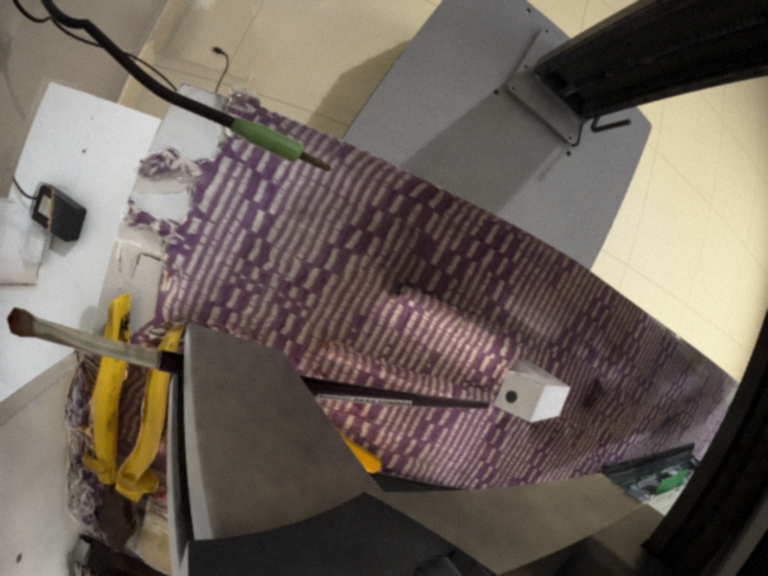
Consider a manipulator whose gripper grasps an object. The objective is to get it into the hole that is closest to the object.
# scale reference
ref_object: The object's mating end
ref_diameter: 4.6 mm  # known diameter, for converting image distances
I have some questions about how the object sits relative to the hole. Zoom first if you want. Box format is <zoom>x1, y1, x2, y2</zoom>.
<zoom>420, 360, 520, 460</zoom>
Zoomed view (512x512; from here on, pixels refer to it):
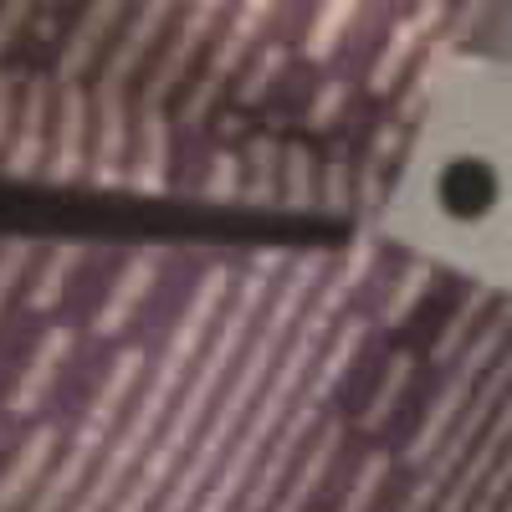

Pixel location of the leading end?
(345, 232)

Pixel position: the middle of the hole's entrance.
(467, 188)

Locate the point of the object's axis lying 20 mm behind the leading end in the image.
(221, 224)

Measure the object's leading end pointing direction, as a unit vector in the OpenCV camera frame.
[0.71, 0.27, 0.65]

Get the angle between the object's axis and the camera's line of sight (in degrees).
30.2

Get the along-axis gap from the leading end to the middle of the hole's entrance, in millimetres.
11.8

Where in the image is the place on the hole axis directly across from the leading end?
(420, 189)

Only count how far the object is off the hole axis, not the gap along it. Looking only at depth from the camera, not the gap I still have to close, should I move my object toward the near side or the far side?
Toward the near side.

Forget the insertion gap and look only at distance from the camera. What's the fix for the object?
Move it toward the camera.

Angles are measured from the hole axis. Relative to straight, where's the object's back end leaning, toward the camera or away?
It's leaning away from the camera.

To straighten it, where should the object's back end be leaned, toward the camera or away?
It should be leaned toward the camera.

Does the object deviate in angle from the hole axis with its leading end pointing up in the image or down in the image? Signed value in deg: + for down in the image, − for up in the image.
+2.7
